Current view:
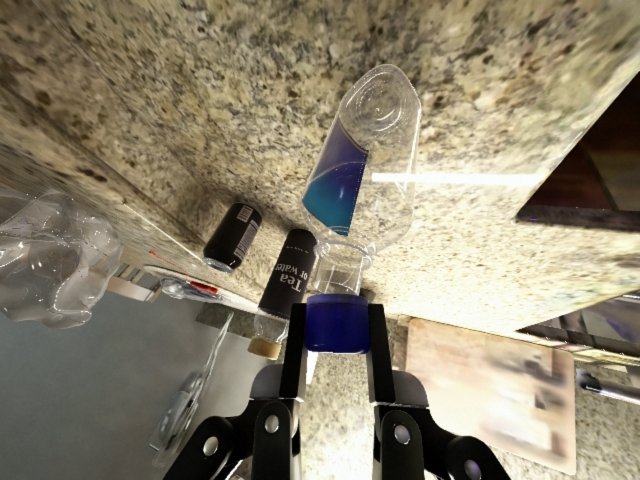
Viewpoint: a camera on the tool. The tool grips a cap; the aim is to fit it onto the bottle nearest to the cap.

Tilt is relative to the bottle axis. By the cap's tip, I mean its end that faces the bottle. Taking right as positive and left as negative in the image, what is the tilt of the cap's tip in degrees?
-13°
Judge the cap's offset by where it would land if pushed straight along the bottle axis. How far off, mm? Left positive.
-3 mm
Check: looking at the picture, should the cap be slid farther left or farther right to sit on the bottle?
Farther left
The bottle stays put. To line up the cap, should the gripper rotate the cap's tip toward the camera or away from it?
Rotate the tip 3° away from the camera.
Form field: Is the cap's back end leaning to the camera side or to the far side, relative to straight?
The back end leans 3° to the far side.
